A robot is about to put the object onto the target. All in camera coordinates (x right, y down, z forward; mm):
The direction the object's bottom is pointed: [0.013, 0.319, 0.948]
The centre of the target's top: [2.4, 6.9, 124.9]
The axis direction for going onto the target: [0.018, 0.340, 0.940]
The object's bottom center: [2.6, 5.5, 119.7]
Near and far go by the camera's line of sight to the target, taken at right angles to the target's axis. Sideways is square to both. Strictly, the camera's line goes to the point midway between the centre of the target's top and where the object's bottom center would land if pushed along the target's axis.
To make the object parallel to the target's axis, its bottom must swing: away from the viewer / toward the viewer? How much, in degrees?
1° toward
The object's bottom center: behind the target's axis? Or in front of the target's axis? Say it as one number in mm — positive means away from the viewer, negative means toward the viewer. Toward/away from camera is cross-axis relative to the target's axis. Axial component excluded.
-0.5
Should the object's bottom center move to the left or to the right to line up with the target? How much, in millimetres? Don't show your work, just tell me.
0.3 mm left
